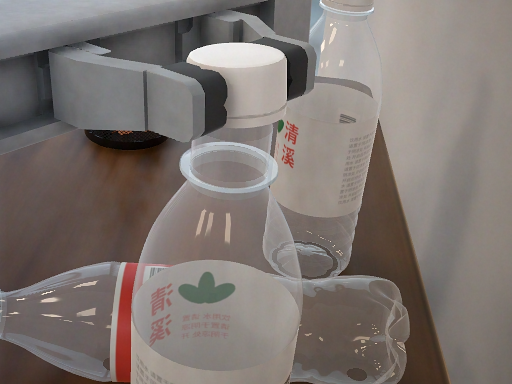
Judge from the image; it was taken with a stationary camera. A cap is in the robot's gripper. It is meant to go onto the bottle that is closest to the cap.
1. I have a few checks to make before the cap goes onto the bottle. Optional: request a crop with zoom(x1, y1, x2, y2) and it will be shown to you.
zoom(140, 0, 360, 220)
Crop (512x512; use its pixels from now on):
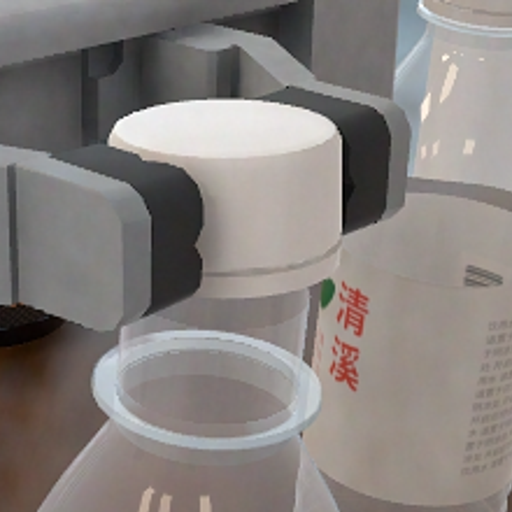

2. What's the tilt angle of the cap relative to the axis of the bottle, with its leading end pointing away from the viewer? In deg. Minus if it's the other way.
-5

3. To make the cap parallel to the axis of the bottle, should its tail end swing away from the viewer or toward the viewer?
Toward

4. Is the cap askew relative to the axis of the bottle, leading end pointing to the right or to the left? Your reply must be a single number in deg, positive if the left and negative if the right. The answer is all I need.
-5

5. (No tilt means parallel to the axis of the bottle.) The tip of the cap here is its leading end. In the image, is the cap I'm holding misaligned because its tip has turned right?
Yes

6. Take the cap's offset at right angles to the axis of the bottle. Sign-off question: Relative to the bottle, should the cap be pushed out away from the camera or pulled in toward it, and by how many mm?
Out away from the camera, 3.6 mm

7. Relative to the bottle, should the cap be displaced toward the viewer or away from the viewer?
Away from the viewer

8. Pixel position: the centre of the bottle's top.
(207, 378)

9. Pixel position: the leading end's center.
(225, 258)

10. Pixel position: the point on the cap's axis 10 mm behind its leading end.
(225, 187)

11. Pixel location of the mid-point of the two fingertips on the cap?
(286, 216)

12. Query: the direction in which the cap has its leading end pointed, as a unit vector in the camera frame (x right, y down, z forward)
[-0.01, 0.90, 0.43]

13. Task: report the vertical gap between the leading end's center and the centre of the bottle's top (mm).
20.5 mm

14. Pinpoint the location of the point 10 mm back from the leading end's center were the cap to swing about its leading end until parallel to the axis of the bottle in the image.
(232, 189)

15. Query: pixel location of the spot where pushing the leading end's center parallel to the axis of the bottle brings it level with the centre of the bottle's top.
(213, 391)

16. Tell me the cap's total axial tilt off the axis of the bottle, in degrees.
7 degrees
